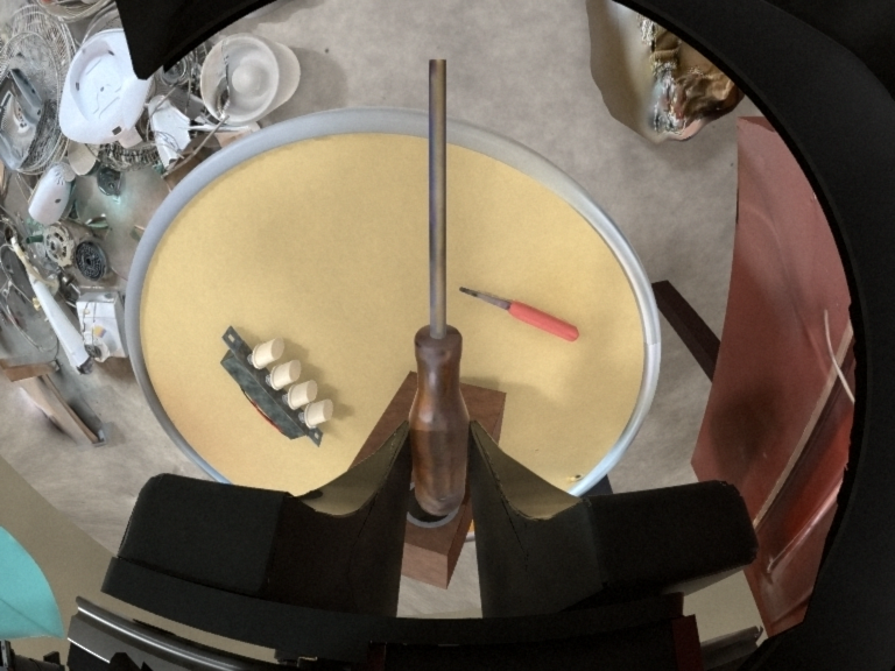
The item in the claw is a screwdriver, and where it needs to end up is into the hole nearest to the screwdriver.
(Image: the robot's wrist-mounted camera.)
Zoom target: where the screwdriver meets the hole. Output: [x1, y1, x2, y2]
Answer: [350, 340, 560, 550]
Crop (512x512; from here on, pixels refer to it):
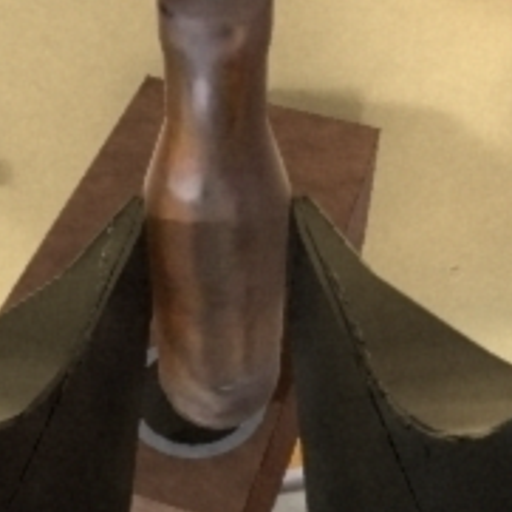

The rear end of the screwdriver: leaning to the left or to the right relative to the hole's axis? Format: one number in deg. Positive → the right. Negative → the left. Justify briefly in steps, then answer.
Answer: Leading end at (219, 390)
50 mm back along its center line: (217, 192)
If it were straight, that would be at (217, 202)
The difference has a component of 0.3 px to the right
At about 7.09 px/mm, that's 0.3 / 7.09 = 0.0 mm
Its rear end leans asin(0.0 / 50) = 0° that way
=> 0

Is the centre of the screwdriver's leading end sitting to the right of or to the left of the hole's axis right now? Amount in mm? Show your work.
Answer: Leading end at (219, 390), hole at (194, 394)
Gap along the axis ≈ 4.9 mm
Pushed straight in, it lands at (219, 404)
Its miss has a component of 24.7 px to the right
Scale that way ≈ 5.51 px/mm
Offset = 24.7 / 5.51 = 4.5 mm
=> 4.5 mm right

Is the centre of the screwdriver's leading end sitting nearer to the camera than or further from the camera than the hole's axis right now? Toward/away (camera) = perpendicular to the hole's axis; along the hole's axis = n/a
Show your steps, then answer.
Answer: Leading end at (219, 390), hole at (194, 394)
Gap along the axis ≈ 4.9 mm
Pushed straight in, it lands at (219, 404)
Its miss has a component of 9.8 px nearer to the camera
Scale that way ≈ 4.61 px/mm
Offset = 9.8 / 4.61 = 2.1 mm
=> Nearer

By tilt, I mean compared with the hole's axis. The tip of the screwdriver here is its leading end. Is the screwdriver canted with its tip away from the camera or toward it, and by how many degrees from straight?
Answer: Tip toward the camera, 2°

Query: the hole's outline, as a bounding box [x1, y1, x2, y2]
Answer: [135, 347, 253, 445]

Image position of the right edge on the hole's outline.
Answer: (253, 393)

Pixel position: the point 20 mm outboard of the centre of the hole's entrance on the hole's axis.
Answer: (191, 333)

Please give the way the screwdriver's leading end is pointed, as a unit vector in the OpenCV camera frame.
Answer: [-0.01, 0.84, 0.54]

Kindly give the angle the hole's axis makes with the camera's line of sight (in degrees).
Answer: 31
